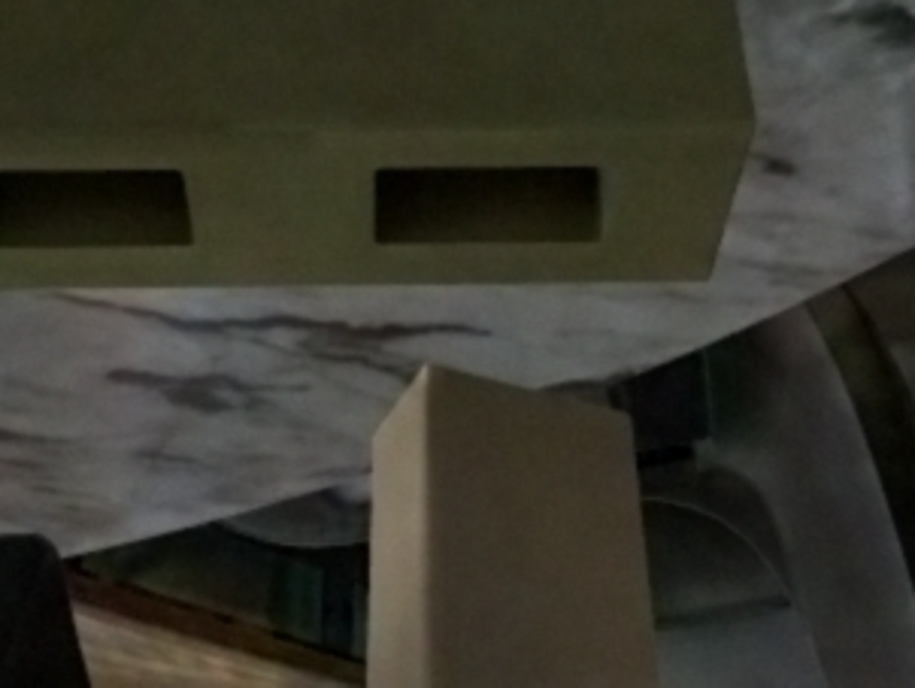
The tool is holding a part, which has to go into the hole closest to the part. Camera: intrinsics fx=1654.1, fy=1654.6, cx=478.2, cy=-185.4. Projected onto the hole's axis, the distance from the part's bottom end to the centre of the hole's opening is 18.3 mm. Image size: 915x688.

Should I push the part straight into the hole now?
No. Swing the part's tail end 10 degrees farther from the camera, pivoting on its leading end. Turn it 23 degrees counterclockwise, as seen from its tail end. Shift the part 14.8 mm closer to the camera. Then guide it straight in.

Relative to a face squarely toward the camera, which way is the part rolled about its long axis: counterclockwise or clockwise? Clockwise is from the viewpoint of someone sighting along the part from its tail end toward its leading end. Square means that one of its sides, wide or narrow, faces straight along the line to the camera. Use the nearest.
clockwise

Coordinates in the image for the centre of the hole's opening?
[493, 206]

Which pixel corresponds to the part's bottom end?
[501, 421]

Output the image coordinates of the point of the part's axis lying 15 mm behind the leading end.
[506, 551]

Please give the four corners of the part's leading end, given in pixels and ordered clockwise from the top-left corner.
[425, 358], [633, 410], [572, 480], [371, 432]

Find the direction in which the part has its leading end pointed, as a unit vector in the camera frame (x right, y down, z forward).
[-0.02, -0.61, 0.80]

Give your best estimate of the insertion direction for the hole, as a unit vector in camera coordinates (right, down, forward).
[-0.03, -0.73, 0.68]

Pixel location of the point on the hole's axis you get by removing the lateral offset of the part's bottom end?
[500, 363]

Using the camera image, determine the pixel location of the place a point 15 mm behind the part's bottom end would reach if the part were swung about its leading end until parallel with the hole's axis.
[508, 562]

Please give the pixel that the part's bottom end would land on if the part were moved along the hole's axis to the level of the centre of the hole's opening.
[495, 270]

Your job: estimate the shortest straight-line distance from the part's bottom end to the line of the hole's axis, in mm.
14.8
